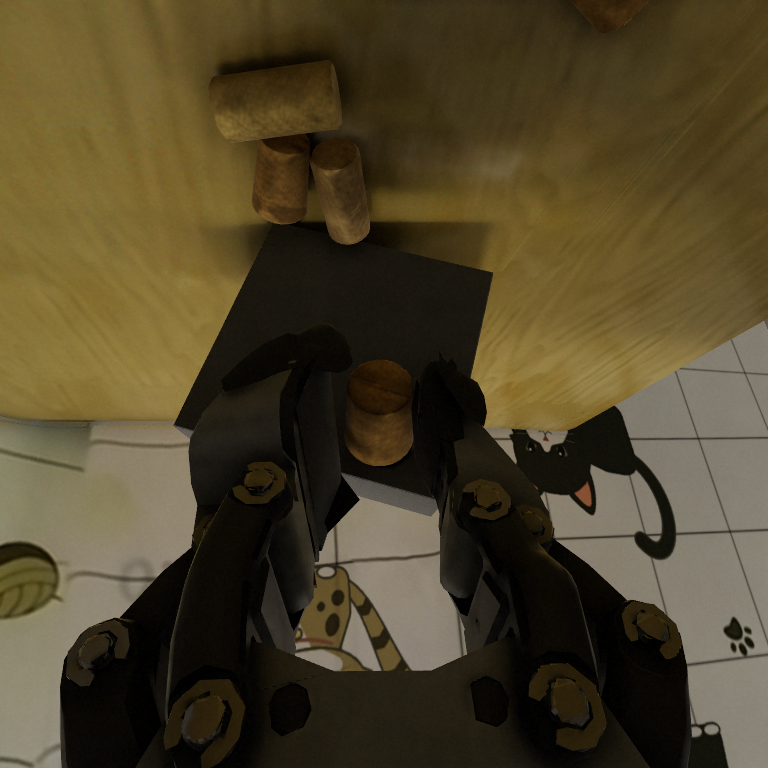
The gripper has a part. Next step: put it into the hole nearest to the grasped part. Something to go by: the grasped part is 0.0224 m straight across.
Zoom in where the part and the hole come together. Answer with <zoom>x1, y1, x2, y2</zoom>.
<zoom>280, 350, 480, 550</zoom>
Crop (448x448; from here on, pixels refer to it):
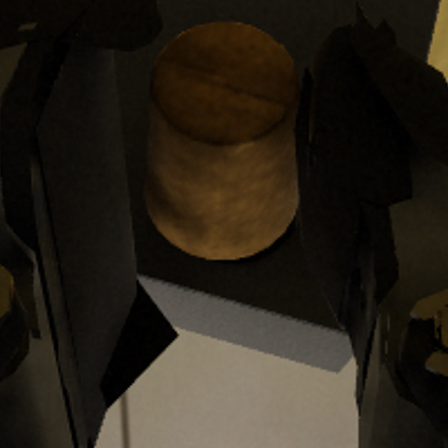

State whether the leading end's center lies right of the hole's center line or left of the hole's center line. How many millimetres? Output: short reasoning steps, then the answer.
Leading end at (222, 188), hole at (233, 194)
Gap along the axis ≈ 22.0 mm
Pushed straight in, it lands at (220, 228)
Its miss has a component of 11.4 px left
Scale that way ≈ 6.0 px/mm
Offset = 11.4 / 6.0 = 1.9 mm
So: left, 1.9 mm

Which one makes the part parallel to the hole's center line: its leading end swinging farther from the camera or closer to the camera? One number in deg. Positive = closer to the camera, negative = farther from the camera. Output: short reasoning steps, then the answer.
Leading end at (222, 188)
30 mm back along its center line: (224, 82)
If it were straight, that would be at (224, 111)
The difference has a component of 30.4 px farther from the camera
At about 7.78 px/mm, that's 30.4 / 7.78 = 3.9 mm
Its rear end leans asin(3.9 / 30) = 7° that way, so its leading end points closer to the camera
So: -7

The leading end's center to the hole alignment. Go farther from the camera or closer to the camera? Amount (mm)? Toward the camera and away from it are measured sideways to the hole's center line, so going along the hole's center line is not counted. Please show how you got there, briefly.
Leading end at (222, 188), hole at (233, 194)
Gap along the axis ≈ 22.0 mm
Pushed straight in, it lands at (220, 228)
Its miss has a component of 34.2 px closer to the camera
Scale that way ≈ 5.82 px/mm
Offset = 34.2 / 5.82 = 5.9 mm
So: farther, 5.9 mm

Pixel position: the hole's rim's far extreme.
(236, 129)

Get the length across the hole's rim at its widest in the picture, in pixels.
140 px

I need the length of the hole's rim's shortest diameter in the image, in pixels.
134 px

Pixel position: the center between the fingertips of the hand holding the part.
(220, 73)

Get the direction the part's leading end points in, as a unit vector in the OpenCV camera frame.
[-0.02, 0.52, 0.85]
